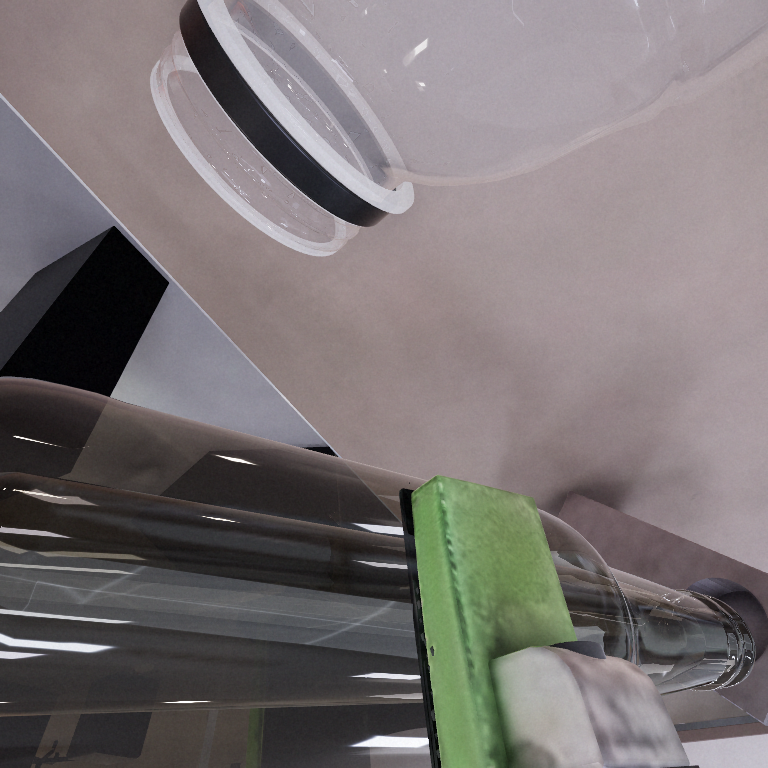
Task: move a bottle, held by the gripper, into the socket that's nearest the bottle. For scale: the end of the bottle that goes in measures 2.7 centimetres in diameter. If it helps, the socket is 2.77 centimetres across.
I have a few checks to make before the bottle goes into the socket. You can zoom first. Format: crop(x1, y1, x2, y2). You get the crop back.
crop(468, 468, 768, 768)
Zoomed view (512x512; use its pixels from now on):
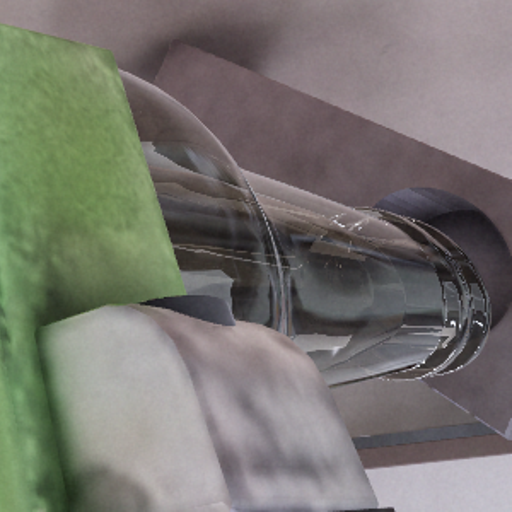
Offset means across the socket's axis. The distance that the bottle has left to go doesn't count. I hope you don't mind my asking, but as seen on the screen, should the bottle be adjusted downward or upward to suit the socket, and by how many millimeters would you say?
Upward, 6.5 mm
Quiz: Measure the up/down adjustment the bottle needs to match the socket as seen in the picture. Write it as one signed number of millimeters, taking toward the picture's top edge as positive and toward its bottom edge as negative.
+6.5 mm
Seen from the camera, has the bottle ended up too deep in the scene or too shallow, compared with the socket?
Too shallow
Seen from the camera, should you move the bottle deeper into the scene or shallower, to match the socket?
Deeper
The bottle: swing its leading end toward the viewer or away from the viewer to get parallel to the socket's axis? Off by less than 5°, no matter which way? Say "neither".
neither
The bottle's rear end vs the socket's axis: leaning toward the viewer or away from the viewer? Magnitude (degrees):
3° toward
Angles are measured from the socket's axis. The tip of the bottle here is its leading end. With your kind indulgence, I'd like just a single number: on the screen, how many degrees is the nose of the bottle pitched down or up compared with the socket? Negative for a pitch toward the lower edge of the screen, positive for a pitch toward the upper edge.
+8°
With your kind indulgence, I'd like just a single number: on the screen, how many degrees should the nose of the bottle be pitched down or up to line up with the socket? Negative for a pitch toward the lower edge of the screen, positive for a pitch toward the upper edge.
-8°
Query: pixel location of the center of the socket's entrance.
(430, 261)
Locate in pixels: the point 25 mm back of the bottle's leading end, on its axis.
(340, 287)
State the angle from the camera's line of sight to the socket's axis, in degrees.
25
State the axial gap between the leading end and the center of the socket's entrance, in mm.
10.3
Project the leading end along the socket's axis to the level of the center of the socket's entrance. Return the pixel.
(440, 304)
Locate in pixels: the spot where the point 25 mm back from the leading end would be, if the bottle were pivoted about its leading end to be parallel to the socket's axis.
(338, 263)
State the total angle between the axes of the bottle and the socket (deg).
8
